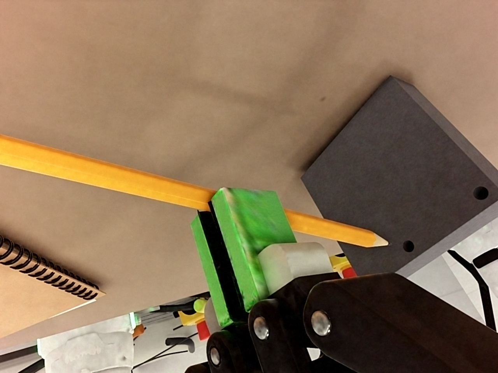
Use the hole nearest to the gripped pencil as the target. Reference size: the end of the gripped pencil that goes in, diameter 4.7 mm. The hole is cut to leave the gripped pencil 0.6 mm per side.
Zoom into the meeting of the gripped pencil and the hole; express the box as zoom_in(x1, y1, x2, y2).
zoom_in(300, 200, 430, 330)
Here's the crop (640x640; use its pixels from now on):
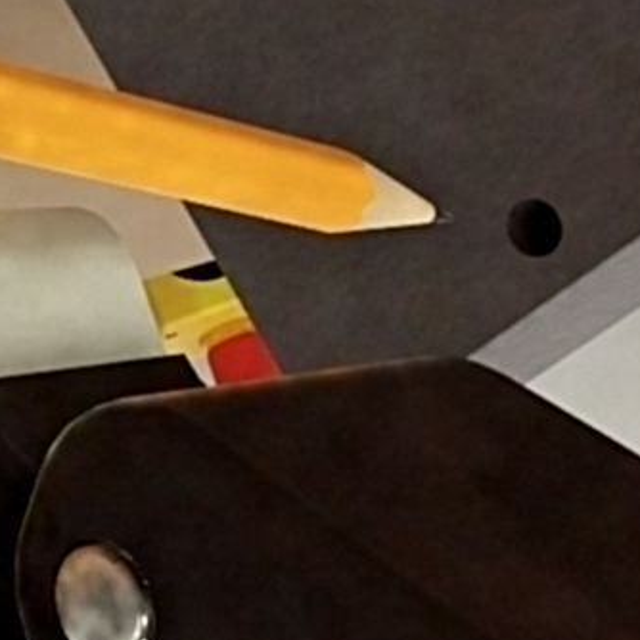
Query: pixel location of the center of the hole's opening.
(533, 227)
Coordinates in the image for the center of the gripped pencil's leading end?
(454, 219)
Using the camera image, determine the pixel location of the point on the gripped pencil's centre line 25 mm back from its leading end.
(268, 174)
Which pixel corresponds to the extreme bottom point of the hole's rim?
(538, 257)
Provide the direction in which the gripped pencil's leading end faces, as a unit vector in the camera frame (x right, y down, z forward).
[0.84, 0.24, 0.49]
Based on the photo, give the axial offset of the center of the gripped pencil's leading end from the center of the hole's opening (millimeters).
21
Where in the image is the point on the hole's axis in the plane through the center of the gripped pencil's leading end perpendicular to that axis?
(417, 235)
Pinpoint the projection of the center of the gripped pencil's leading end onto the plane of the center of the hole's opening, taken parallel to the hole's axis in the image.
(570, 212)
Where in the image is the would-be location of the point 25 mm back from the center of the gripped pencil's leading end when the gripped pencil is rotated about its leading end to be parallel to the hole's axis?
(291, 229)
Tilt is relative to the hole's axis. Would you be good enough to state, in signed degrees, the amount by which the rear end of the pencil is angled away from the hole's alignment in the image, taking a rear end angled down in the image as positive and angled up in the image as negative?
-11°
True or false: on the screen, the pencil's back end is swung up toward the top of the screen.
True
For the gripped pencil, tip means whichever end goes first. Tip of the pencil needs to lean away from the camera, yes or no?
Yes
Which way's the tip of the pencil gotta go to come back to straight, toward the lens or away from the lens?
Away
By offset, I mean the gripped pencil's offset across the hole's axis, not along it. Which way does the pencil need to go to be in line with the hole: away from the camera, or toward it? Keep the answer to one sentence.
It needs to go away from the camera.
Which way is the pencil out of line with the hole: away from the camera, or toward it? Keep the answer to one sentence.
It is out of line toward the camera.
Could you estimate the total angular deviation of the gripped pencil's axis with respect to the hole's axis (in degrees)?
12
